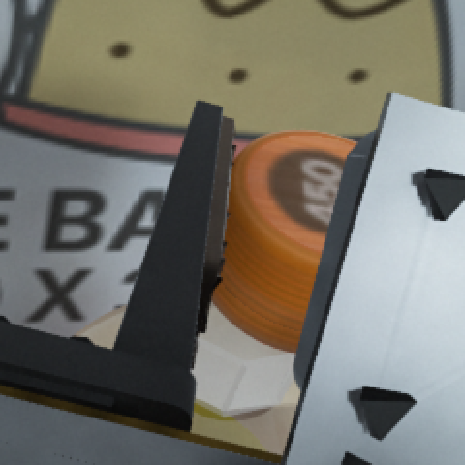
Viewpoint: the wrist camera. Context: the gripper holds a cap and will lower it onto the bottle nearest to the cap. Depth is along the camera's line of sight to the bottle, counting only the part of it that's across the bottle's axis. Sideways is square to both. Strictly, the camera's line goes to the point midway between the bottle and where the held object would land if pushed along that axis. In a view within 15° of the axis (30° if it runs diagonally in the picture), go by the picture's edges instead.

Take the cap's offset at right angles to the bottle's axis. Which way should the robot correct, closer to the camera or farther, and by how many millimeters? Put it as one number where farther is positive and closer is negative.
-3 mm
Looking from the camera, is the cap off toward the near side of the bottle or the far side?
Far side
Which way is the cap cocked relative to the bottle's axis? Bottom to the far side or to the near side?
Near side
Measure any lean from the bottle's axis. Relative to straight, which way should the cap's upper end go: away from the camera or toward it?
Its upper end should go toward the camera.
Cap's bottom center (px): [294, 278]
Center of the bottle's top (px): [248, 298]
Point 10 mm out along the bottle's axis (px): [264, 262]
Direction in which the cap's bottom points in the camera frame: [-0.27, 0.67, 0.69]
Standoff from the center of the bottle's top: 6 mm
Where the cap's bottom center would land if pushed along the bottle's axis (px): [284, 300]
